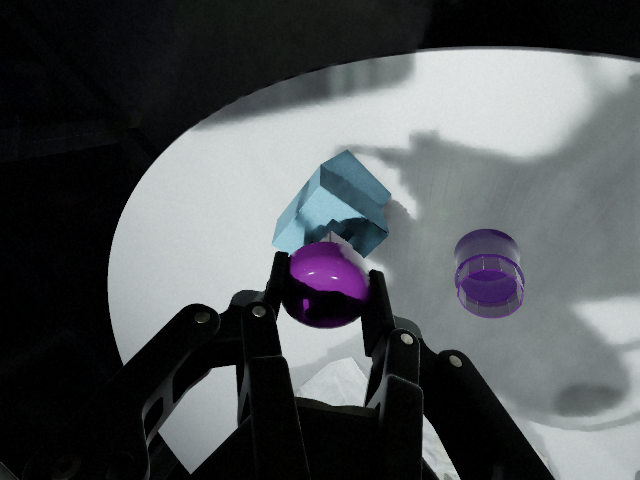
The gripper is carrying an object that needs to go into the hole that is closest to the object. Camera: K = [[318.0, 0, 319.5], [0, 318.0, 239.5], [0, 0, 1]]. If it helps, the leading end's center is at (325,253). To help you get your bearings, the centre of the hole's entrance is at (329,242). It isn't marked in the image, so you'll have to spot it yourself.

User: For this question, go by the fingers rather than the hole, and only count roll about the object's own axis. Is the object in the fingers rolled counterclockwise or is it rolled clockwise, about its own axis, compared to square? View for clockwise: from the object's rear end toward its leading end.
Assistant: clockwise
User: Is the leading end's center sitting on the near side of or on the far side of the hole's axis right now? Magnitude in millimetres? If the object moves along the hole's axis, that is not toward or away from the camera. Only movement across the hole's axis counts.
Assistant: near side, 10.2 mm
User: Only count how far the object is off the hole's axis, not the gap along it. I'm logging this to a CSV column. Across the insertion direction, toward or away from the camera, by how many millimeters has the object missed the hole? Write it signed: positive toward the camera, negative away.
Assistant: 10.2
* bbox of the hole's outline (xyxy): [303, 218, 355, 263]
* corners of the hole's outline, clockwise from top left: (332,218), (355,233), (326,263), (303,250)
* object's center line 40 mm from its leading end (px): (325,305)
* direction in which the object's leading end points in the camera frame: [0.02, -0.56, 0.83]
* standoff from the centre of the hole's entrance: 26.4 mm
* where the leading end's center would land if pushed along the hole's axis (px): (325,228)
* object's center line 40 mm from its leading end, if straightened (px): (325,304)
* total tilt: 0°
